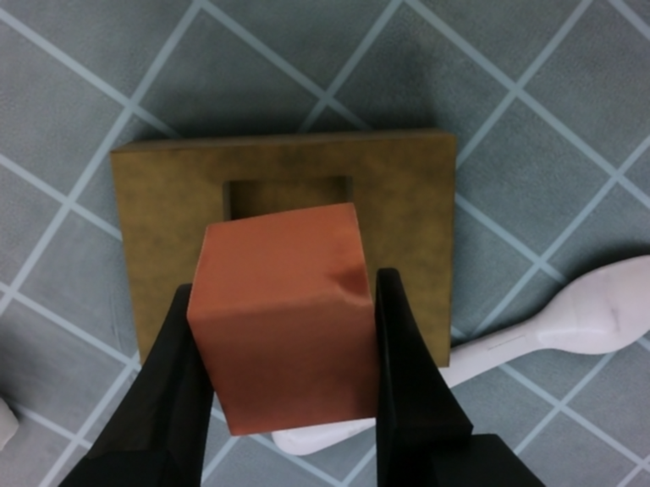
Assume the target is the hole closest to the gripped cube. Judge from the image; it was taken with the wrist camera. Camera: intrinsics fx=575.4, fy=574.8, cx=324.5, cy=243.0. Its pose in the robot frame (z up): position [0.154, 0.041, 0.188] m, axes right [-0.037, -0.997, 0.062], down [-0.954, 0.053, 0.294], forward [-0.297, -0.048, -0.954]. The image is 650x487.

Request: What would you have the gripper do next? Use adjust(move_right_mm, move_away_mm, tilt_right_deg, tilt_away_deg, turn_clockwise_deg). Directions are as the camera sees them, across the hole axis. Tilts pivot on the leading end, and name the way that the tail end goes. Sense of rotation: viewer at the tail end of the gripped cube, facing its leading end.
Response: adjust(-0.1, -0.2, 0, -15, 7)
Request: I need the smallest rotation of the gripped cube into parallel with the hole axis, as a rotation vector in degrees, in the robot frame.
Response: [1, 15, 0]
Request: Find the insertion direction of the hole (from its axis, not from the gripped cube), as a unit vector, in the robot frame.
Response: [0.00, 0.00, -1.00]
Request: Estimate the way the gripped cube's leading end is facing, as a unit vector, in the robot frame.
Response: [0.26, -0.02, -0.96]
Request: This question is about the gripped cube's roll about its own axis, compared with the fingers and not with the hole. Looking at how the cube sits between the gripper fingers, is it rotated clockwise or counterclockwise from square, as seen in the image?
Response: Counterclockwise
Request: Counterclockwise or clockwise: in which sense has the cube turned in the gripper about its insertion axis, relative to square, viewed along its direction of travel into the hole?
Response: Counterclockwise
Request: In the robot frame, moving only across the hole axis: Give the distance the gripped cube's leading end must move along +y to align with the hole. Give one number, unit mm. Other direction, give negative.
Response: +0.1
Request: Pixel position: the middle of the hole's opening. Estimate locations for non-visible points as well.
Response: [289, 240]
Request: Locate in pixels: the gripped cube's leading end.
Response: [290, 271]
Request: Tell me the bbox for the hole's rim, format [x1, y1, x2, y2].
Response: [218, 174, 355, 303]
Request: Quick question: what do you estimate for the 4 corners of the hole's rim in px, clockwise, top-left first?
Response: [218, 181], [353, 174], [355, 295], [229, 303]
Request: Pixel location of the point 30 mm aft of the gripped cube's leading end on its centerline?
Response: [290, 354]
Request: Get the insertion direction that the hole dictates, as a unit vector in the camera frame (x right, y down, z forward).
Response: [-0.06, -0.29, 0.95]
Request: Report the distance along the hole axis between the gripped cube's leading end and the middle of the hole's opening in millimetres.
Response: 26.6 mm
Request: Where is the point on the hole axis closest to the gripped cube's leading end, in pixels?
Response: [289, 271]
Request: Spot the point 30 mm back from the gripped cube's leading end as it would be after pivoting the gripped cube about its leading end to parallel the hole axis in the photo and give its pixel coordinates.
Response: [290, 322]
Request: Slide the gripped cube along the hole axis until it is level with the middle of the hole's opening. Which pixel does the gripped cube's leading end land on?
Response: [289, 241]
